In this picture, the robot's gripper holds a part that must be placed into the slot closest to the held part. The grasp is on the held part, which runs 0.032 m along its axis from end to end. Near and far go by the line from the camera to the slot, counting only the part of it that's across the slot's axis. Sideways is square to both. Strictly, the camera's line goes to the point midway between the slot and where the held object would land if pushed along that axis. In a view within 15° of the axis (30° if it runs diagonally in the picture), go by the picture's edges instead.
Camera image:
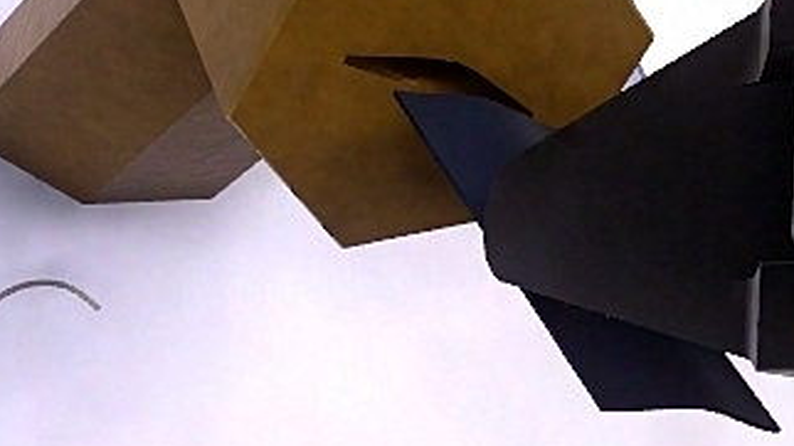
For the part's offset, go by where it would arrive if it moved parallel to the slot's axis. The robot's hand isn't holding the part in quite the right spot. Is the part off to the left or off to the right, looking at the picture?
It's off to the right.
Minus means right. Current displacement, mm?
-1.1 mm
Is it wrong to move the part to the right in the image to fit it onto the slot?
Yes
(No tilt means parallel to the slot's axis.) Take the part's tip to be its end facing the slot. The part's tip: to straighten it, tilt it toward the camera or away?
Away, by 5.0°.
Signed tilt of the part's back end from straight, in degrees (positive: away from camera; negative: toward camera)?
+5.0°
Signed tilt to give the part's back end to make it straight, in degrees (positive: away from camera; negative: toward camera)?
-5.0°
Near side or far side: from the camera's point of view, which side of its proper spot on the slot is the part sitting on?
Far side
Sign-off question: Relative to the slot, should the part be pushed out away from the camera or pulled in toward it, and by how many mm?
In toward the camera, 1.1 mm
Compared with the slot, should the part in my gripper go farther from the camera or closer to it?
It should go closer to the camera.
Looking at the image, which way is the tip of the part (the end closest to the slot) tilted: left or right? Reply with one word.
left
